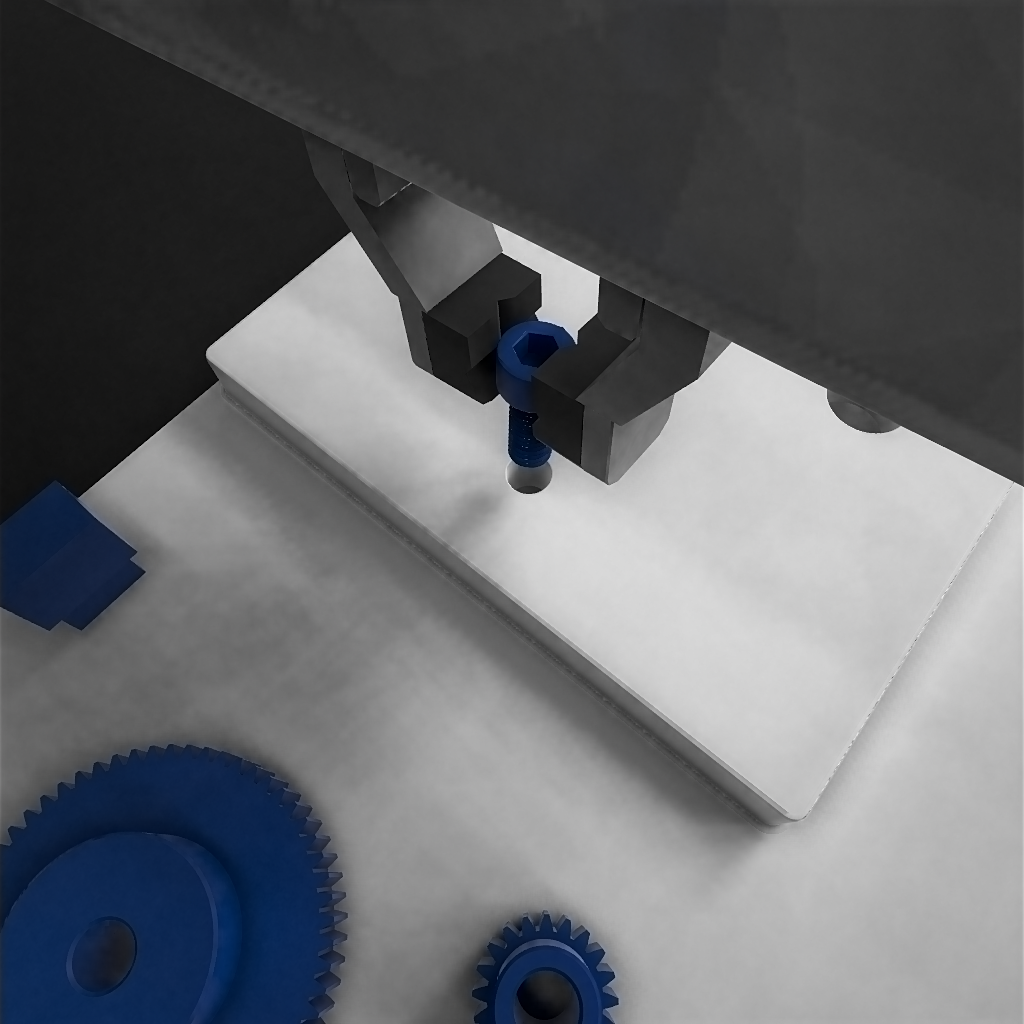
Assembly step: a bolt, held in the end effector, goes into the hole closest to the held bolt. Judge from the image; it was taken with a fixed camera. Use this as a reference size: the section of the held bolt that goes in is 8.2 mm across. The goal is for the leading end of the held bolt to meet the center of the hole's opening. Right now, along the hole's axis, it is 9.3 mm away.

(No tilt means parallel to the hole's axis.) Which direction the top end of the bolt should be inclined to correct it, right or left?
It should be inclined to the left.
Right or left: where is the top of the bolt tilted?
right
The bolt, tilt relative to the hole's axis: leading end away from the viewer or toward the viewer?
toward
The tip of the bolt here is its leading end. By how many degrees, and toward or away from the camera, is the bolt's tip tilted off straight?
4.1 degrees, toward the camera.
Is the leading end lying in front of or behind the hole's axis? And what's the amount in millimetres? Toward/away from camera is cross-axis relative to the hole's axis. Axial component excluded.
0.4 mm in front
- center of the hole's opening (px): [528, 473]
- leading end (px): [529, 451]
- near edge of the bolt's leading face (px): [529, 470]
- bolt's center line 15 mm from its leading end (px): [533, 401]
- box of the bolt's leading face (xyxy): [508, 433, 551, 469]
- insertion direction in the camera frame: [0.02, 0.43, 0.90]
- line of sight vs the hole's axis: 28.5°
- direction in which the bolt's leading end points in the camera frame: [-0.02, 0.49, 0.87]
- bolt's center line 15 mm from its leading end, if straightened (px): [529, 407]
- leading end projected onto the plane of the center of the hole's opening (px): [529, 474]
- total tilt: 4.8°
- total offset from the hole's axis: 0.4 mm
